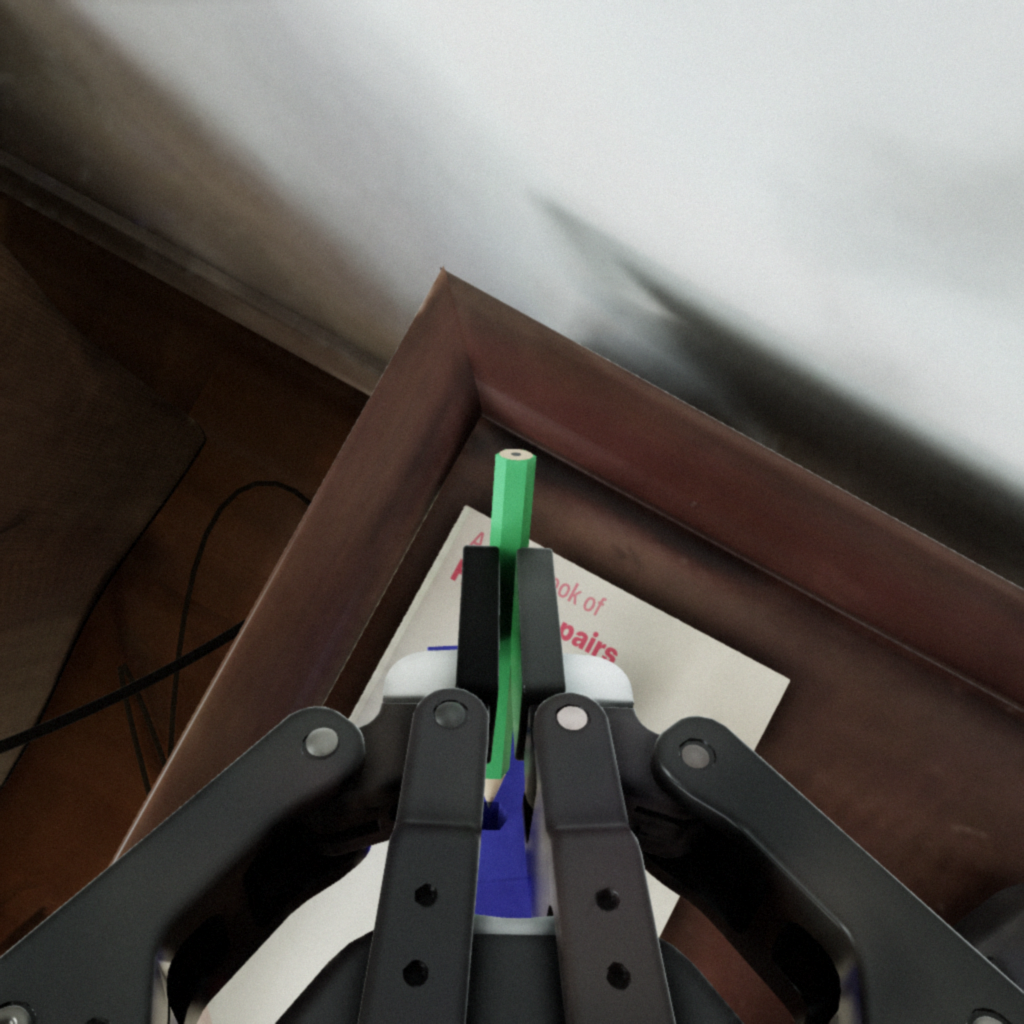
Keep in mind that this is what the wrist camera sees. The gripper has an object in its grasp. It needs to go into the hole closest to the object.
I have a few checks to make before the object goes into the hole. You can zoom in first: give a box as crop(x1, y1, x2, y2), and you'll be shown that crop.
crop(410, 690, 580, 860)
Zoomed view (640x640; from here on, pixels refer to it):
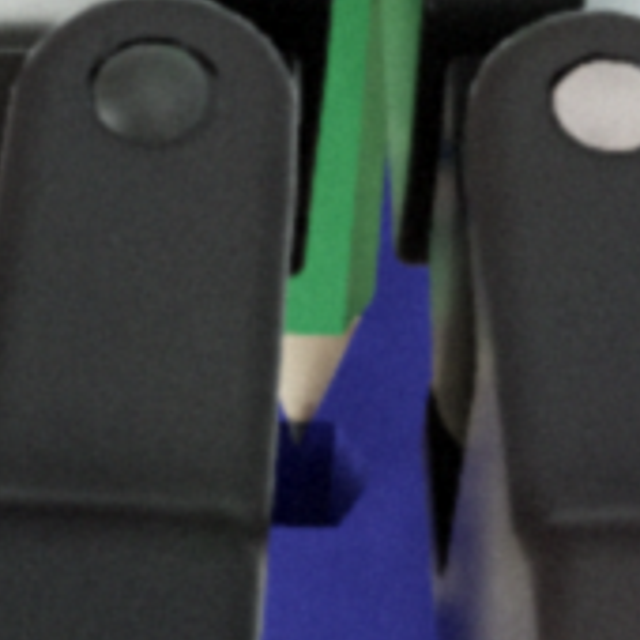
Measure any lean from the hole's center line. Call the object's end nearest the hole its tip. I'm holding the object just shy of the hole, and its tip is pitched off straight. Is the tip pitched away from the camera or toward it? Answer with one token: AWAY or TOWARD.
TOWARD
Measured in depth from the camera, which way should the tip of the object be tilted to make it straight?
Away from the camera
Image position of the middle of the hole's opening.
(300, 473)
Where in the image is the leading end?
(297, 443)
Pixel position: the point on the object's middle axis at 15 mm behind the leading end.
(312, 245)
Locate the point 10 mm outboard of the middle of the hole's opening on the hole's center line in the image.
(308, 362)
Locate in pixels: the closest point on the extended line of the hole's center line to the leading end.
(302, 446)
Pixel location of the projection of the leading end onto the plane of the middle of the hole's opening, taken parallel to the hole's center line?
(295, 470)
